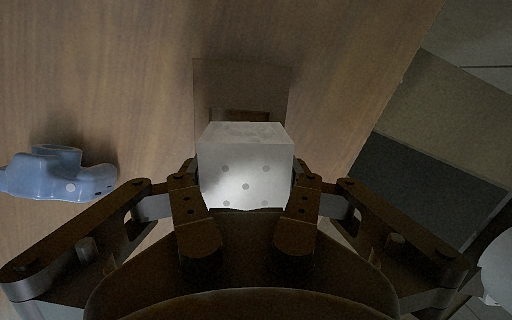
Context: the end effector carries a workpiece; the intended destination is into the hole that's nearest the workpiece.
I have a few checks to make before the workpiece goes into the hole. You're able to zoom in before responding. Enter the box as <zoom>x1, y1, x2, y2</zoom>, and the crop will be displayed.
<zoom>160, 90, 310, 240</zoom>
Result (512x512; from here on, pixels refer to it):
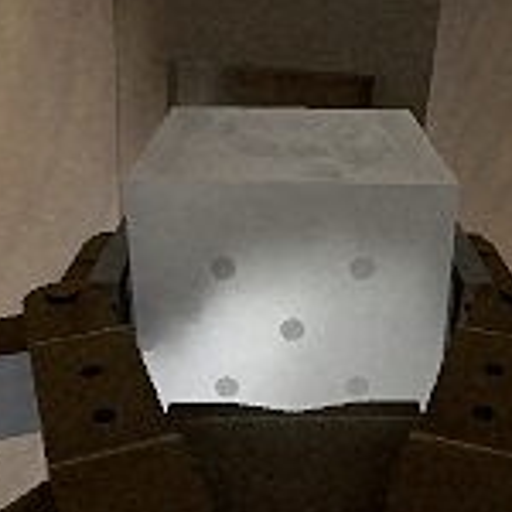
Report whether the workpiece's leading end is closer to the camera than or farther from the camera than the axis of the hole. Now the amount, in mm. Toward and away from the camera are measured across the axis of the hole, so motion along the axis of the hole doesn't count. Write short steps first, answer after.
Leading end at [290, 219], hole at [272, 173]
Gap along the axis ≈ 22.2 mm
Pushed straight in, it lands at [289, 189]
Its miss has a component of 16.9 px farther from the camera
Scale that way ≈ 3.64 px/mm
Offset = 16.9 / 3.64 = 4.6 mm
So: 4.6 mm farther
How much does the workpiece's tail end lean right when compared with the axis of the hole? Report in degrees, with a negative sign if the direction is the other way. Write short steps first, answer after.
Leading end at [290, 219]
50 mm back along its center line: [292, 323]
If it were straight, that would be at [295, 319]
The difference has a component of 3.0 px left
At about 5.76 px/mm, that's 3.0 / 5.76 = 0.5 mm
Its tail end leans asin(0.5 / 50) = 1° that way, so its leading end points right
So: -1
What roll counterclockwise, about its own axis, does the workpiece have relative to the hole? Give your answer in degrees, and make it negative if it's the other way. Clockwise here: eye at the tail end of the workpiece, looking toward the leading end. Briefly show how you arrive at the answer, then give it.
Across its leading end, its midline runs from [177, 218] to [402, 219]
Matched to the hole, that would run from [177, 212] to [401, 225]
So it's rolled about 3° counterclockwise
So: 3
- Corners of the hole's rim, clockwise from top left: [166, 59], [386, 75], [364, 272], [166, 263]
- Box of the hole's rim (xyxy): [166, 59, 386, 272]
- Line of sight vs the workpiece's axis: 21 degrees
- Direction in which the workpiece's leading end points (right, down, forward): [-0.05, -0.39, 0.92]
